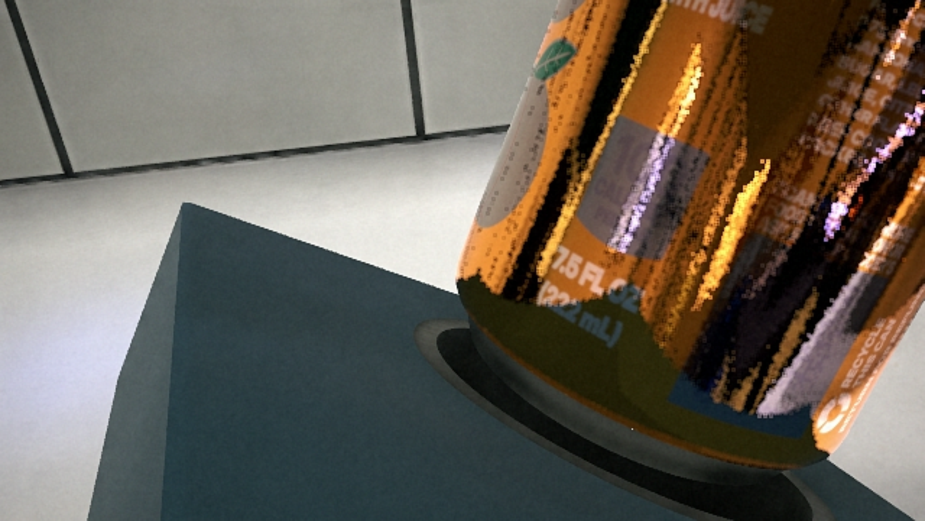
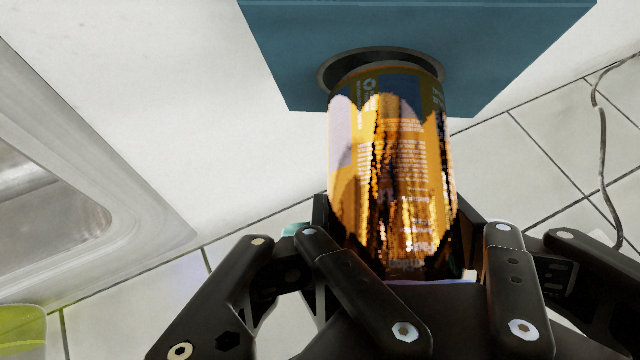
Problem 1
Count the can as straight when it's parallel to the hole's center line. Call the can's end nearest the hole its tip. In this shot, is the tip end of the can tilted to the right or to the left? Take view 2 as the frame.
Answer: It's tilted to the left.
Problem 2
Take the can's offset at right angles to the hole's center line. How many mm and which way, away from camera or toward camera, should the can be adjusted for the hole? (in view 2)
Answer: 0.8 mm away from the camera.
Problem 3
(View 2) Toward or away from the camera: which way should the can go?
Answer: Away from the camera
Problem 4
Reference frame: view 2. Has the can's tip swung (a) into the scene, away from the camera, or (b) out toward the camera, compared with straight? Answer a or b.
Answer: a
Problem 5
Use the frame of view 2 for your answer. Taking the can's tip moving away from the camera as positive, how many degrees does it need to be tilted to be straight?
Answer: -7.5°
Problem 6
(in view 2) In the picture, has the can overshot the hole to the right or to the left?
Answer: It has overshot to the right.
